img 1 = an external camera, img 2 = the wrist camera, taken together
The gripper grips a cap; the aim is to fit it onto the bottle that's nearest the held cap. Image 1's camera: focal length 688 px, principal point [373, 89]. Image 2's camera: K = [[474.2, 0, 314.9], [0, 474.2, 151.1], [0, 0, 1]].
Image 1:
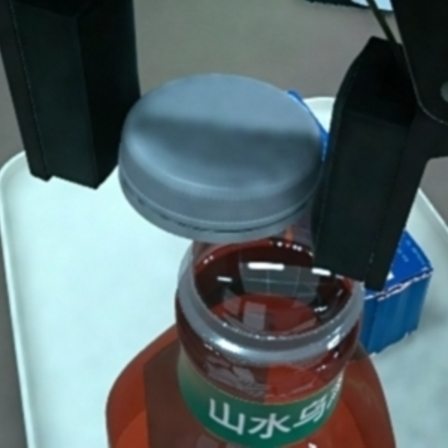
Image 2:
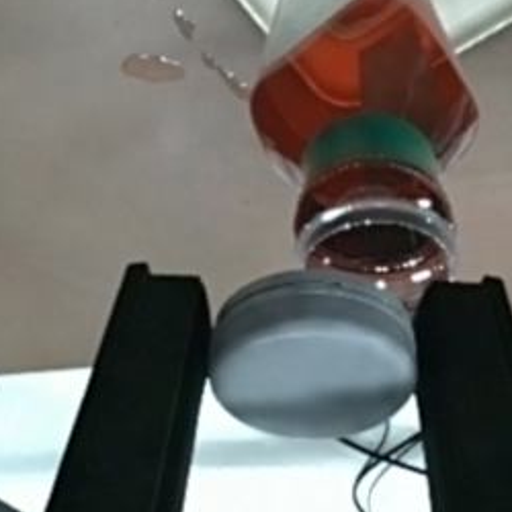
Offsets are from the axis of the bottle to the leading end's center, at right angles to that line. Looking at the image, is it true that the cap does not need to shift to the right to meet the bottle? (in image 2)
No
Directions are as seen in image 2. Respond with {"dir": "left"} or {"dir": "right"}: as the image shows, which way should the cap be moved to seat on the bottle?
{"dir": "right"}
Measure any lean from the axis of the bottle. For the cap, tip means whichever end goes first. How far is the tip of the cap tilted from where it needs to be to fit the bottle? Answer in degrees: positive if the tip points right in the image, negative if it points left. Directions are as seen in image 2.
-3°
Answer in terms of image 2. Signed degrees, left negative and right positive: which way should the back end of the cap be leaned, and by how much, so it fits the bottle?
-3°
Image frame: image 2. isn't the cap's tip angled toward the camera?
no
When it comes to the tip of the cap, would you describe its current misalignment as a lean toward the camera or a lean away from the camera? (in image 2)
Away
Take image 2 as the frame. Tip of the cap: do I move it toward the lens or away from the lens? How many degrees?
Toward the lens, 3°
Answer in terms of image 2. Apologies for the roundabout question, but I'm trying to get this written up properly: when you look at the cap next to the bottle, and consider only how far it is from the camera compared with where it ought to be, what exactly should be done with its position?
Move it farther from the camera
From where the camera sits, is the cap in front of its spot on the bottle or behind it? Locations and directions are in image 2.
in front
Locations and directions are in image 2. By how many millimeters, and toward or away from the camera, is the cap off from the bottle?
5 mm toward the camera.
